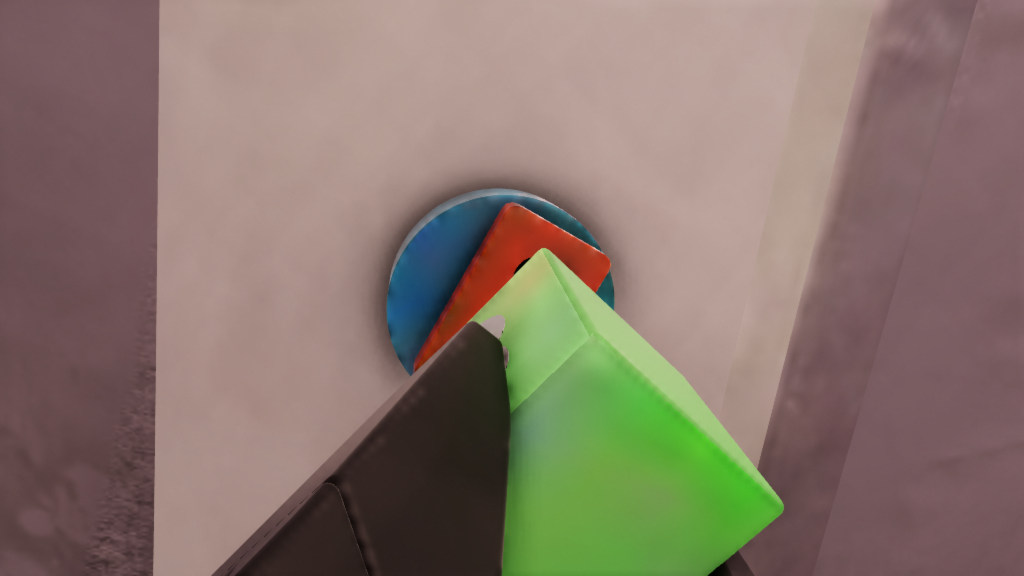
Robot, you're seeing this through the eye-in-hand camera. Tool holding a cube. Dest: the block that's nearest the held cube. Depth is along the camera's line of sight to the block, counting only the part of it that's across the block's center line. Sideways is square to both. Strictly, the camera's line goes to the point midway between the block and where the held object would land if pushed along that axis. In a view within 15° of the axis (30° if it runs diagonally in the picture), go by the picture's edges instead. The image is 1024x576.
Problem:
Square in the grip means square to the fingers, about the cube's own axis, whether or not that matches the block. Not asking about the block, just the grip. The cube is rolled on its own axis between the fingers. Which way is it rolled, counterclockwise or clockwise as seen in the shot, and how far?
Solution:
Clockwise, 2°
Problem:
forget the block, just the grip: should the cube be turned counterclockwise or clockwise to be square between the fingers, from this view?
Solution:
counterclockwise
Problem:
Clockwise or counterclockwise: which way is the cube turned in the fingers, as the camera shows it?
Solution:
clockwise
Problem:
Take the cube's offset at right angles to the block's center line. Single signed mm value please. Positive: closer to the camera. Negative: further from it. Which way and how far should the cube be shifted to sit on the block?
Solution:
-8.9
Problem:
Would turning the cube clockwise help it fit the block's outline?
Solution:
No.
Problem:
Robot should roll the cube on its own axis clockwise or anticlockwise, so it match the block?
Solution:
anticlockwise
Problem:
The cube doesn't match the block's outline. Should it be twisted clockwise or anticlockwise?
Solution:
anticlockwise
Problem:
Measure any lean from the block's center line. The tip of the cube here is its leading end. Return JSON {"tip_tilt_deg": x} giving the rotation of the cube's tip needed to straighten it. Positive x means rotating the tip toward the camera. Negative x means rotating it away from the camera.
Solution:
{"tip_tilt_deg": -2}
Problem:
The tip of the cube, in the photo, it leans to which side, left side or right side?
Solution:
right
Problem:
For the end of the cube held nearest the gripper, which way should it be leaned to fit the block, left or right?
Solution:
right
